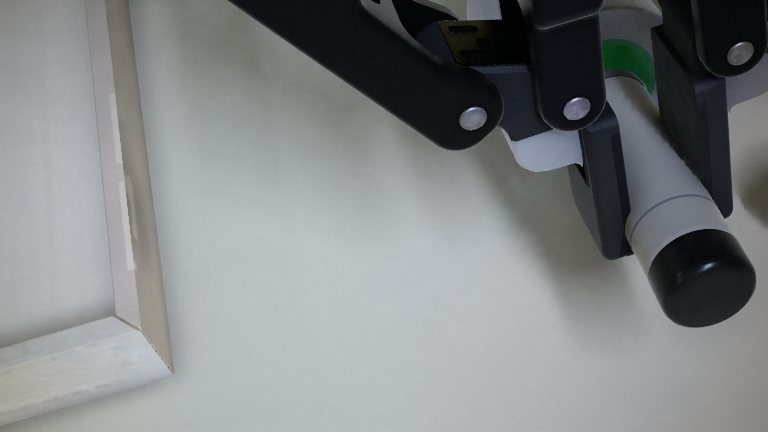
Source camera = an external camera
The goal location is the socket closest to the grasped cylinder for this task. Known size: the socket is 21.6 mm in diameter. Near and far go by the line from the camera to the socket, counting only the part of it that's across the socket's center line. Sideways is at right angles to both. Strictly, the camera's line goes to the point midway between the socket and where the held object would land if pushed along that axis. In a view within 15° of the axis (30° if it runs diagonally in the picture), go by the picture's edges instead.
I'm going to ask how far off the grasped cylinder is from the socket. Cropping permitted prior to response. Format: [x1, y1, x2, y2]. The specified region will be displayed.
[438, 0, 768, 330]
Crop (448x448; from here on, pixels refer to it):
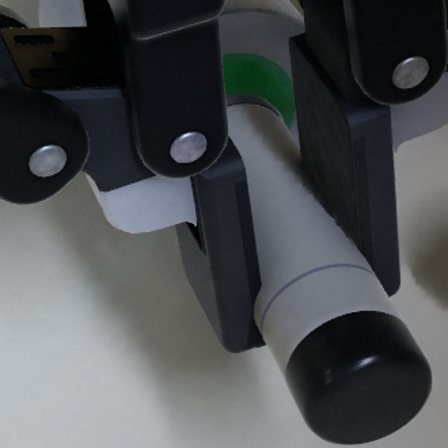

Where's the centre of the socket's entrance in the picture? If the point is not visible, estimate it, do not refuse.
[224, 119]

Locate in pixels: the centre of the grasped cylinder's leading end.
[226, 138]

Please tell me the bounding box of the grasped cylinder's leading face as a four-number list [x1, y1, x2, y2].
[171, 91, 281, 183]

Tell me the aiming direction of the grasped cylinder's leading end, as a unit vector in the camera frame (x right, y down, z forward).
[-0.19, -0.66, 0.72]

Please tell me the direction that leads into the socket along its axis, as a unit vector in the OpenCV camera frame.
[-0.21, -0.59, 0.78]

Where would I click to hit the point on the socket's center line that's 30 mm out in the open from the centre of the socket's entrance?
[294, 221]

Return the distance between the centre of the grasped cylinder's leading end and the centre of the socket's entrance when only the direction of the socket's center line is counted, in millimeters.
5.9

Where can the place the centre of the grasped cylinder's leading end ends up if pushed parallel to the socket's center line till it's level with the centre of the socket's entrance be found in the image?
[214, 119]

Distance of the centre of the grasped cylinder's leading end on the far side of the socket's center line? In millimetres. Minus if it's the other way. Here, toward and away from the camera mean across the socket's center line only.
-1.1

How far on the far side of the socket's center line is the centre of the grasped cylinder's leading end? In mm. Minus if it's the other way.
-1.1

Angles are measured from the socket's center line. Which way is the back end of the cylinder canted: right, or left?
It's canted left.

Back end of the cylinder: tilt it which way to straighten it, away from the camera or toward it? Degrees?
Toward the camera, 4°

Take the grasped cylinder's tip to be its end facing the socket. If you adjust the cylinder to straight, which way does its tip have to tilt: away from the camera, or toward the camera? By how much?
Away from the camera, 4 degrees

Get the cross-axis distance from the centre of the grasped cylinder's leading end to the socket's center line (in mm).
1.9
